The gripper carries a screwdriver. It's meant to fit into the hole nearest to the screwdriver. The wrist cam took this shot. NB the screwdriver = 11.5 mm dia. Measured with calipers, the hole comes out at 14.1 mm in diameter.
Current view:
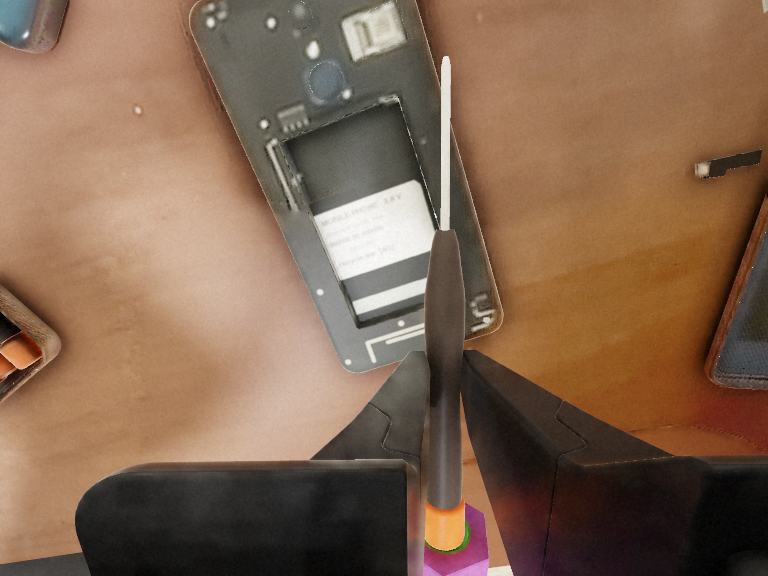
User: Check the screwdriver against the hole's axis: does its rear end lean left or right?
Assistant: Left
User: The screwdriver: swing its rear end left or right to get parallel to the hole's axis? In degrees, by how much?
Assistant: 5.0° right
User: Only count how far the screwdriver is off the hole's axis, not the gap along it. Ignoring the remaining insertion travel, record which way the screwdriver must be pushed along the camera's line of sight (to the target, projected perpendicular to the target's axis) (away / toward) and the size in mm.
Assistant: Away, 4.1 mm
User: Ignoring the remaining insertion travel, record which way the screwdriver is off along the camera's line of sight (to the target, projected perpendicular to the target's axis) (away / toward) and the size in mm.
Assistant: Toward, 4.1 mm
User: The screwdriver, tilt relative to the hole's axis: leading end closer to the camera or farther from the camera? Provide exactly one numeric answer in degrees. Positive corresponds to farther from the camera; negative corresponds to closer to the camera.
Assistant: -7.3
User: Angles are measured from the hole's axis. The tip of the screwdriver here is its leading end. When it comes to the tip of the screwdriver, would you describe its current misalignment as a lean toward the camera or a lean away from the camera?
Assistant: Toward
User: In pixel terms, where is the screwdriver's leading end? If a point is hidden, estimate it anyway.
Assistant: (443,535)
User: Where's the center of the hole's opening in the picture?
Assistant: (443,528)
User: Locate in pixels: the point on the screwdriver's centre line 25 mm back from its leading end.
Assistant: (443,455)
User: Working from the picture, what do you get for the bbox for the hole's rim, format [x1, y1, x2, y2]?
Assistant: [418, 507, 468, 551]
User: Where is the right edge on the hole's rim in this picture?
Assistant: (468,534)
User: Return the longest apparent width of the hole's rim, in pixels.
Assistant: 51
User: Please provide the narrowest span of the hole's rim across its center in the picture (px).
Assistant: 42
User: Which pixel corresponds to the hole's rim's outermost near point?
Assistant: (440,551)
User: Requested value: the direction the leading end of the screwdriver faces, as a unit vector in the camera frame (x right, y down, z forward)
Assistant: [0.03, 0.98, 0.20]
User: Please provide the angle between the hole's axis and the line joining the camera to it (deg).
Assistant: 40.5
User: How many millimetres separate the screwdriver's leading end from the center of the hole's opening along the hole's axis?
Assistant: 2.1 mm
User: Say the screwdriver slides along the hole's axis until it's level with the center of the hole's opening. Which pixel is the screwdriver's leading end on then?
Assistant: (442,541)
